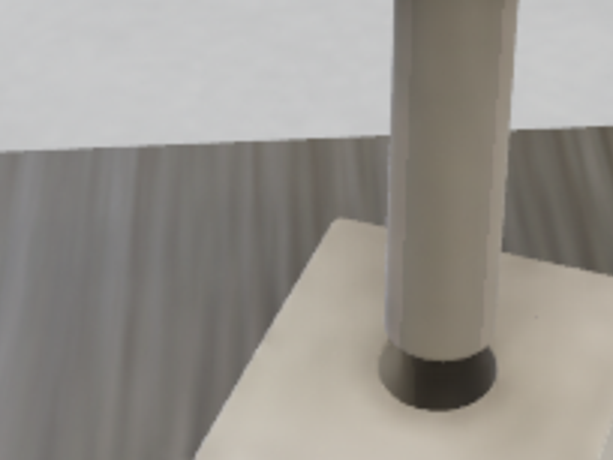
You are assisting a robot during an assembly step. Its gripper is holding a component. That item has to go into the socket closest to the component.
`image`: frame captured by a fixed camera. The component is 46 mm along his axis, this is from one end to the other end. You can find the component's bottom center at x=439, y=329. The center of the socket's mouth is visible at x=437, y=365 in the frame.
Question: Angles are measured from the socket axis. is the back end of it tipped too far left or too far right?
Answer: right
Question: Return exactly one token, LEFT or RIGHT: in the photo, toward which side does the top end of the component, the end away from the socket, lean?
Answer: RIGHT
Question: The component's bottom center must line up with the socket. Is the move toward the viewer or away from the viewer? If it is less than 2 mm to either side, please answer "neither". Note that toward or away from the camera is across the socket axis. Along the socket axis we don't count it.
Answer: neither
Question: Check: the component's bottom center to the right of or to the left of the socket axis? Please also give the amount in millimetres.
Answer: Right, 0.2 mm
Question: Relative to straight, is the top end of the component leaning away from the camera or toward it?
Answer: It leans 8 degrees away from the camera.
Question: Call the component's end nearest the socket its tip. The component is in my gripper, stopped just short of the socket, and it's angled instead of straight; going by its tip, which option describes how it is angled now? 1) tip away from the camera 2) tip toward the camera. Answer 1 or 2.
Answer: 2
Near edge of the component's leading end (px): x=440, y=364
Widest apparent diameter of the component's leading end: 111 px
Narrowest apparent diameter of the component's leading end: 67 px
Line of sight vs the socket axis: 45°
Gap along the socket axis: 4.2 mm
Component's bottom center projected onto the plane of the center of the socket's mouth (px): x=440, y=368
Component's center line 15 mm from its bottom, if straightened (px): x=435, y=179
